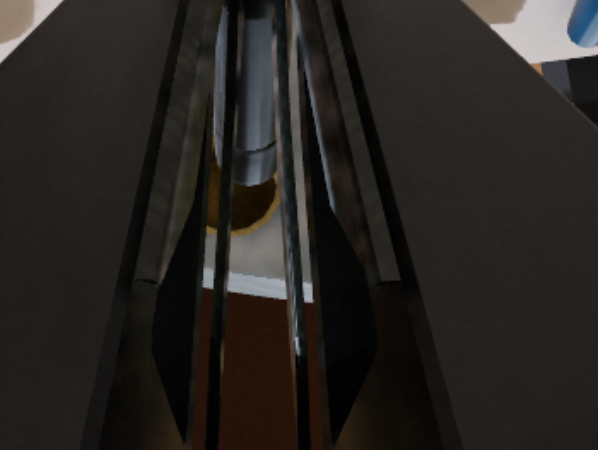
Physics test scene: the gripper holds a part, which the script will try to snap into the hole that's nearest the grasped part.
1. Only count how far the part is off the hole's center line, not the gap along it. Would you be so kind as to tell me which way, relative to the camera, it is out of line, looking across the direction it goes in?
Away from the camera
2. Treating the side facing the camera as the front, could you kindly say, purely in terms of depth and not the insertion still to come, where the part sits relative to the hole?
Behind it
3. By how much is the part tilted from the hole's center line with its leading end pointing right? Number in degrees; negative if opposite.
-5
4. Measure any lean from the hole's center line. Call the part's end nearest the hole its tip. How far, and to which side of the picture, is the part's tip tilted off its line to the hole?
5° to the left
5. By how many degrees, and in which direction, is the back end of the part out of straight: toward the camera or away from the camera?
4°, away from the camera
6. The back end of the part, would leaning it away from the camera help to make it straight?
No
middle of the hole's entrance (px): (229, 182)
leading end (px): (249, 154)
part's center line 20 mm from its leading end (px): (249, 95)
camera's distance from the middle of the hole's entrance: 15.6 cm
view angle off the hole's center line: 18°
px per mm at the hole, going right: 6.5
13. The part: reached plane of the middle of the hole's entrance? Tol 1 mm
no
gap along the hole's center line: 6.4 mm
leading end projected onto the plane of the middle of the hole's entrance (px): (251, 167)
